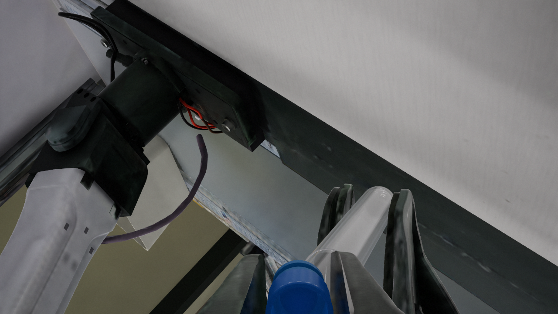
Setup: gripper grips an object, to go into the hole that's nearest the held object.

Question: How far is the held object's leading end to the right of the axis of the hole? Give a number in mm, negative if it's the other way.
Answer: -4.0
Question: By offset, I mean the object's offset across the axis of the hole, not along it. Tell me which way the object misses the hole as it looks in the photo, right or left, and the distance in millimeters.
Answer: Left, 4.0 millimeters
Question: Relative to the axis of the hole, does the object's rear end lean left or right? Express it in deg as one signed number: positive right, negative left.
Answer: 16
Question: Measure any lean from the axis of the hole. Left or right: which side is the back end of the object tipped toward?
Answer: Right
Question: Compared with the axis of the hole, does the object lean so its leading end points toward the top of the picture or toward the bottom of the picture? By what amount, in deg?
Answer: up, 1°
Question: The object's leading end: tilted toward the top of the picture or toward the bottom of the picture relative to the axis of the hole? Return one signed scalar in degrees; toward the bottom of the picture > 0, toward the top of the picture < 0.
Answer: -1
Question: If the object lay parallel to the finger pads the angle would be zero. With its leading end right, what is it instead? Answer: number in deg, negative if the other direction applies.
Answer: -1
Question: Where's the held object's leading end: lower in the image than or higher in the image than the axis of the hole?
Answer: higher
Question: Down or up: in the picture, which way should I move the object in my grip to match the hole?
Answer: down
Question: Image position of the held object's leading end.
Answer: [298, 282]
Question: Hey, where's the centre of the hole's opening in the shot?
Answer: [328, 274]
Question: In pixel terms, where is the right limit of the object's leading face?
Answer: [324, 282]
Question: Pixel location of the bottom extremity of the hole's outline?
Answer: [327, 298]
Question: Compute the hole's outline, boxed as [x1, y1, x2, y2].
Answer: [304, 250, 352, 298]
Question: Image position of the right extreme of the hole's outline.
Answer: [353, 277]
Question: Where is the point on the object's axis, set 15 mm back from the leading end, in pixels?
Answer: [299, 311]
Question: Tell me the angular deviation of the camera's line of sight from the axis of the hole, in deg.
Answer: 23°
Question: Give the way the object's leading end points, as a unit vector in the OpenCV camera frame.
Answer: [0.02, -0.18, 0.98]
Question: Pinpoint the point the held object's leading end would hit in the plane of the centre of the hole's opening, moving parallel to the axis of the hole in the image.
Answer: [310, 266]
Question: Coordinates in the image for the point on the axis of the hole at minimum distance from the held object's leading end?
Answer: [316, 290]
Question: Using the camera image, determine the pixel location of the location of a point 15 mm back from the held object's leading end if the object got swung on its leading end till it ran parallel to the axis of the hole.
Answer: [277, 308]
